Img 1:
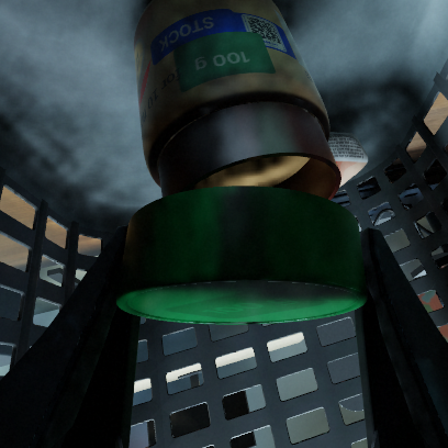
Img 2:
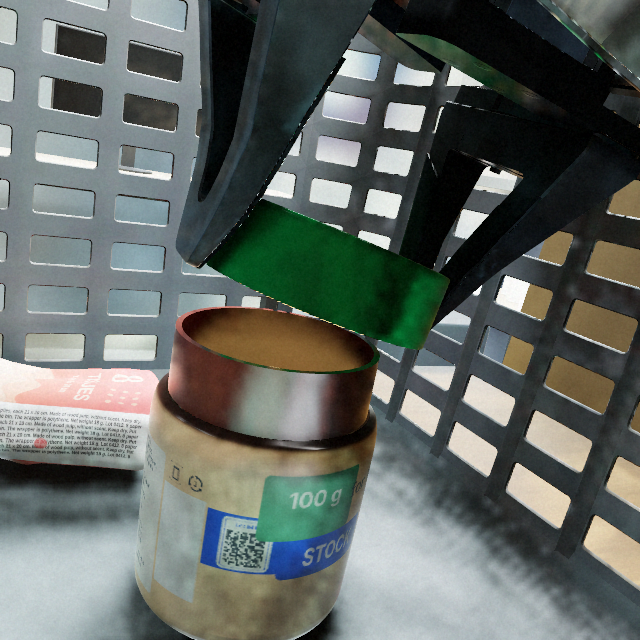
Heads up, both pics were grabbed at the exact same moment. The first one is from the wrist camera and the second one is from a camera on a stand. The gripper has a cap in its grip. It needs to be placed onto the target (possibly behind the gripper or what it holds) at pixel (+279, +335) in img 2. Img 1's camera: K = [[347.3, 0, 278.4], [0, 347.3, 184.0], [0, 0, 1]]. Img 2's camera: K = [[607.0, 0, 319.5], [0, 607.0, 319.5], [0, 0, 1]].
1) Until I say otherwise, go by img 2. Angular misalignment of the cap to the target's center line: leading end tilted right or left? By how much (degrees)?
Left, 12.1°
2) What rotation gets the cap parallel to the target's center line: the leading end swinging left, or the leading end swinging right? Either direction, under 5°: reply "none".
Right
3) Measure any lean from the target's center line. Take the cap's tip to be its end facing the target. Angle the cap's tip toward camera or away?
away
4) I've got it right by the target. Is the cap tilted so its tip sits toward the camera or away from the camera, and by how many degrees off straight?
Tip toward the camera, 7.1°
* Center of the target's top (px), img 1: (257, 206)
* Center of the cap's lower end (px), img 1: (246, 238)
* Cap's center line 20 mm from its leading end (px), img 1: (245, 306)
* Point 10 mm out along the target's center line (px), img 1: (265, 233)
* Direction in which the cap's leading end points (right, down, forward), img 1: [-0.03, -0.87, 0.48]
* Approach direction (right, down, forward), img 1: [-0.27, -0.84, 0.47]
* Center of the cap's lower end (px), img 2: (312, 301)
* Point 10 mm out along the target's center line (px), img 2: (285, 302)
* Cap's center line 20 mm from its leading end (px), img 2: (339, 235)
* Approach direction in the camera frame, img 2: [-0.18, 0.95, 0.25]
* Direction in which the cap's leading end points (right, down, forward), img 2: [-0.38, 0.92, 0.11]
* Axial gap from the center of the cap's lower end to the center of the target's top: 11.8 mm
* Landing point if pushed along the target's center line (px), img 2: (304, 340)
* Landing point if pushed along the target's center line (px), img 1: (238, 204)
